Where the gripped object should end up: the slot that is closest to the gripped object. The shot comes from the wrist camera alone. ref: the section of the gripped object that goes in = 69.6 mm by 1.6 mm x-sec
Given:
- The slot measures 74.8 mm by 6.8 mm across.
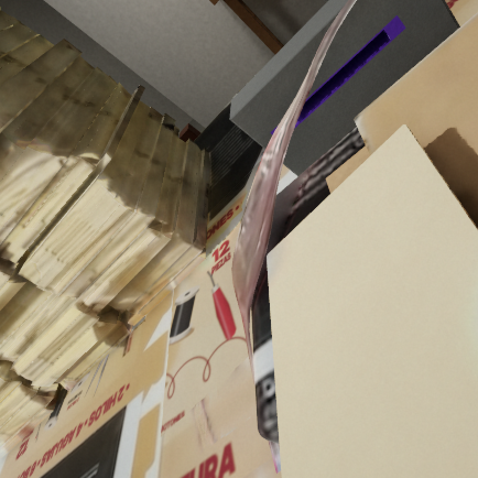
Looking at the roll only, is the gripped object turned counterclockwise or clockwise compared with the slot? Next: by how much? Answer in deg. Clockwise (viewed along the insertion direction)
Counterclockwise, 6°

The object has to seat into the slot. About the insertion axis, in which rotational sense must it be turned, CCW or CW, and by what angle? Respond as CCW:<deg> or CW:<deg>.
CW:6

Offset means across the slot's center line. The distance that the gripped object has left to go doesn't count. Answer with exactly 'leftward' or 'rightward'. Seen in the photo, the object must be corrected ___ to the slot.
rightward

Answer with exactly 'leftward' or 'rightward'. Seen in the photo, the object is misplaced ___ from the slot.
leftward

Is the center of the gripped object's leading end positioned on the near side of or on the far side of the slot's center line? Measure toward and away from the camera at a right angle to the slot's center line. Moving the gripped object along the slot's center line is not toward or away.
Near side

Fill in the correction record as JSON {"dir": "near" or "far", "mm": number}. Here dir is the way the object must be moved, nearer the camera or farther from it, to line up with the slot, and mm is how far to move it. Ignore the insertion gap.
{"dir": "far", "mm": 7.2}
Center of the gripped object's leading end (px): [329, 196]
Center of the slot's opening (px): [333, 83]
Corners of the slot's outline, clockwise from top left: [281, 123], [383, 29], [391, 39], [289, 131]
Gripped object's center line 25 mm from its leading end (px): [344, 247]
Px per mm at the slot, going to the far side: 1.7
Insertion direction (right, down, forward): [-0.13, -0.63, 0.76]
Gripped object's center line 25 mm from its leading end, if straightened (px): [343, 247]
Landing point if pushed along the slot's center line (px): [300, 83]
